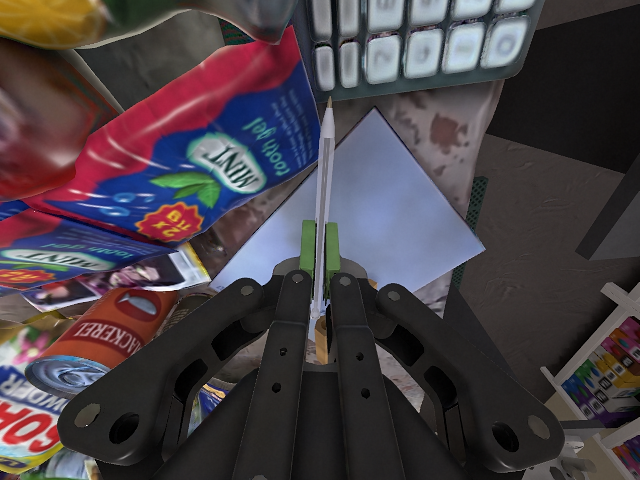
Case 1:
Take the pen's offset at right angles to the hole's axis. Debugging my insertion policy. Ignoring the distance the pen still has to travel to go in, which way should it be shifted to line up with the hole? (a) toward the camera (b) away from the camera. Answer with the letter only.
a
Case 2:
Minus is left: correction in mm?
8.9 mm
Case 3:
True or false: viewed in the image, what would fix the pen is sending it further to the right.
True
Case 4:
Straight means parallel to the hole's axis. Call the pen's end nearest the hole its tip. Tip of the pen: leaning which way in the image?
Left
